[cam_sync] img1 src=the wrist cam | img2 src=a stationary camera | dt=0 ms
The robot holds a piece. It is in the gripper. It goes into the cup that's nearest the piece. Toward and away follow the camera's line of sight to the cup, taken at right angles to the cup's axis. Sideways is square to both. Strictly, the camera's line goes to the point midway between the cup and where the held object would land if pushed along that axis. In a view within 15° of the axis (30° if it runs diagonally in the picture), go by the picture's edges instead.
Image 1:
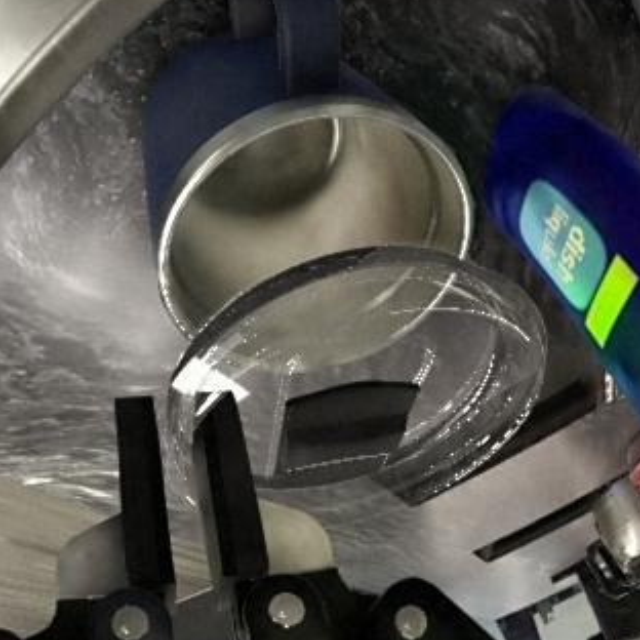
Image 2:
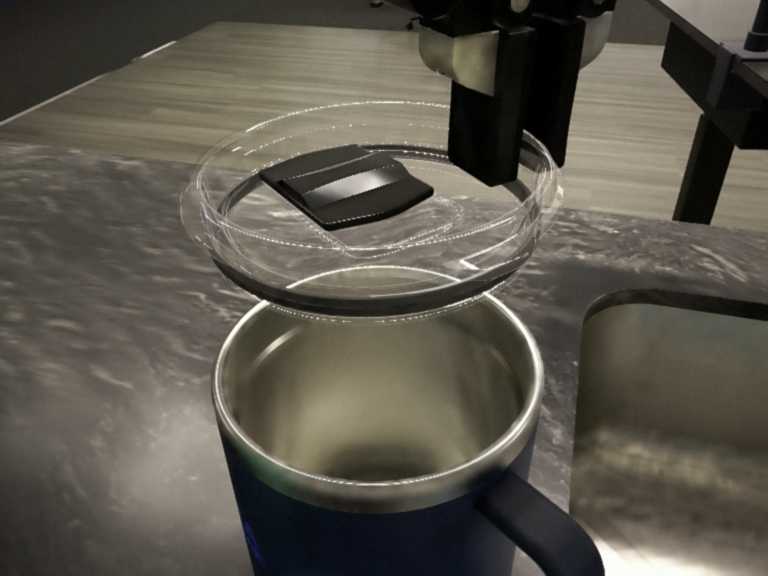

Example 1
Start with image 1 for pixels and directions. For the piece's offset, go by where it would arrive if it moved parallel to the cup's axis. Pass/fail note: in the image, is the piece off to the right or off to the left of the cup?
Off to the left
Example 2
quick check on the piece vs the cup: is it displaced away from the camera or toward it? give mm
away from the camera, 5 mm
